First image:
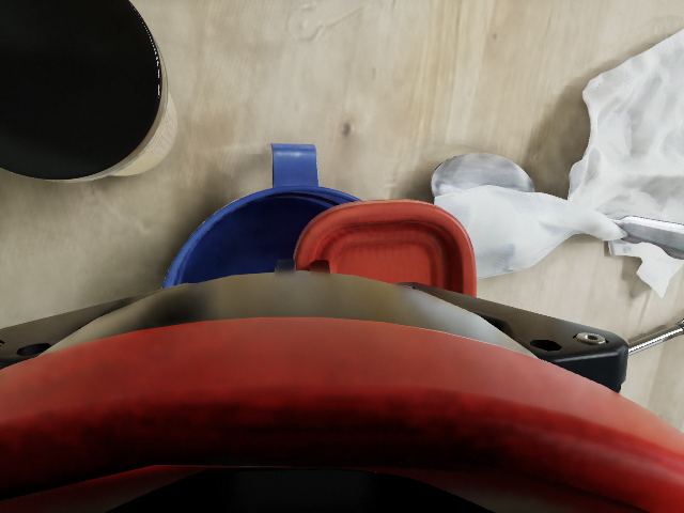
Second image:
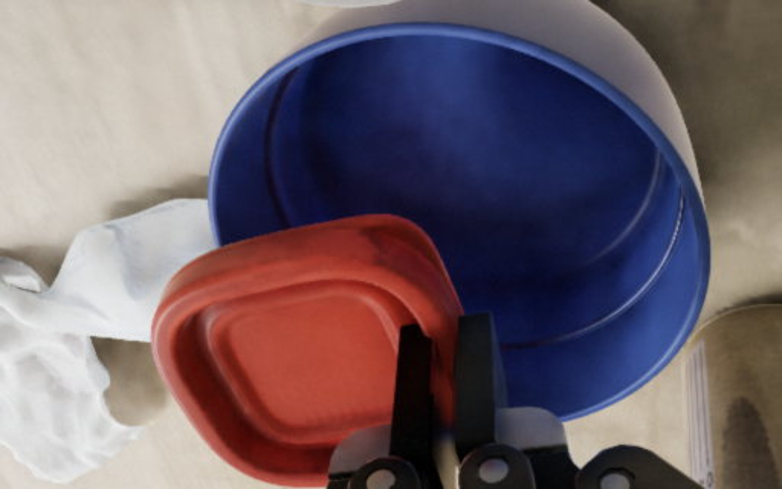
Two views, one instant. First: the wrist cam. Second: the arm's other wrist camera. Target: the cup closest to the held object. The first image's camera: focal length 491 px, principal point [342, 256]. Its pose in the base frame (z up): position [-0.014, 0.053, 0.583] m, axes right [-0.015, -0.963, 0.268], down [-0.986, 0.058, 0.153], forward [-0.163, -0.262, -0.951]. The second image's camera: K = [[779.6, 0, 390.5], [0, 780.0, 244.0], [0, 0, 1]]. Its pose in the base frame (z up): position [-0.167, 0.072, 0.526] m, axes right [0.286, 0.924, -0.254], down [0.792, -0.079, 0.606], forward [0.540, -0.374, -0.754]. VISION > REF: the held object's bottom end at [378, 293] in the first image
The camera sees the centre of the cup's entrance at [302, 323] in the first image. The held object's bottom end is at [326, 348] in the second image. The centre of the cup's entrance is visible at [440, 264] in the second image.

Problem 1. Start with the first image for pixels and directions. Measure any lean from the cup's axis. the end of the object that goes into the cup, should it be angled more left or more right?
left
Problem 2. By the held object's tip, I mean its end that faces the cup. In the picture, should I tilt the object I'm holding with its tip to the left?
Yes
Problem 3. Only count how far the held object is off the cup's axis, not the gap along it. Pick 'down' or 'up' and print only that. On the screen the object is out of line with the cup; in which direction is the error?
up
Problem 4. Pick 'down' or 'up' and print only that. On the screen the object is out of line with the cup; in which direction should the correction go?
down
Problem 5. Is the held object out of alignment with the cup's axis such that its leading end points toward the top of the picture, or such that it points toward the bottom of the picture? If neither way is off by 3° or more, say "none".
none
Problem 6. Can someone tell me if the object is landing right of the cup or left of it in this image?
It's landing right of it.
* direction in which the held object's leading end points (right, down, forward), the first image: [-0.08, -0.17, 0.98]
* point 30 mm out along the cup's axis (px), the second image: [406, 366]
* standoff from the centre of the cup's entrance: 11.5 mm
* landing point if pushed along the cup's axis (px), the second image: [342, 314]
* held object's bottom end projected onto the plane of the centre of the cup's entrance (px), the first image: [369, 287]
